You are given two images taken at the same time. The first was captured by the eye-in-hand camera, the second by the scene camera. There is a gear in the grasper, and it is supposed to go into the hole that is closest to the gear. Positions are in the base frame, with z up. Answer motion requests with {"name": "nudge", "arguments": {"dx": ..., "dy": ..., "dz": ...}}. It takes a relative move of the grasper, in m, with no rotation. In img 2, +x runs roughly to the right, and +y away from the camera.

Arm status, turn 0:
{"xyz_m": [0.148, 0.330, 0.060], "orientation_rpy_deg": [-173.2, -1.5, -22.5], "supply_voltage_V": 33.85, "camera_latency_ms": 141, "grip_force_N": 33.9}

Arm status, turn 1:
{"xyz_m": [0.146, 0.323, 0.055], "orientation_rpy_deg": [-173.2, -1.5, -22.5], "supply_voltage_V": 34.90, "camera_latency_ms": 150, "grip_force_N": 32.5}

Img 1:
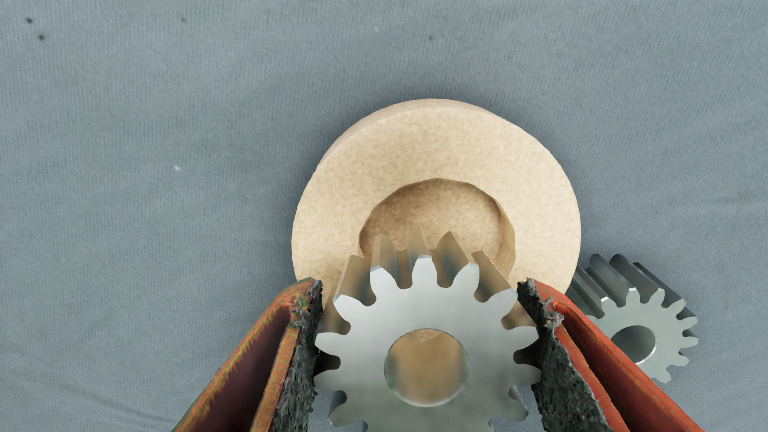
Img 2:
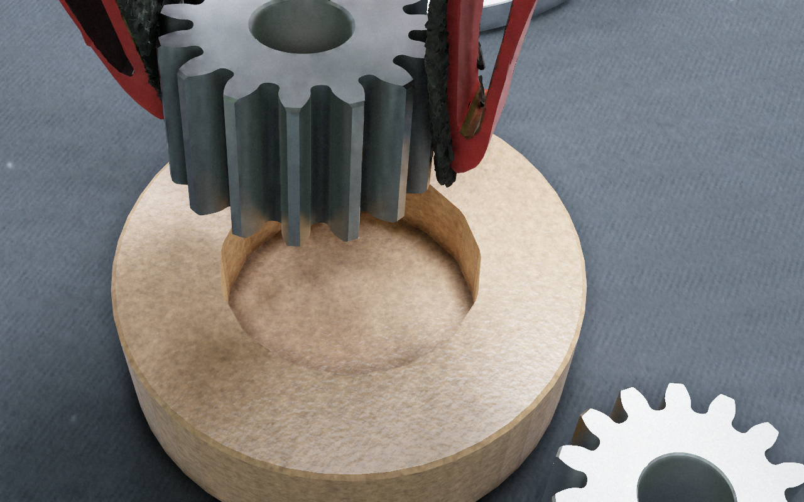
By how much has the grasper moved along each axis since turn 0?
[-0.002, -0.007, -0.005]
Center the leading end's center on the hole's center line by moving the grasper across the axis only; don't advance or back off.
{"name": "nudge", "arguments": {"dx": 0.008, "dy": -0.001, "dz": 0.000}}
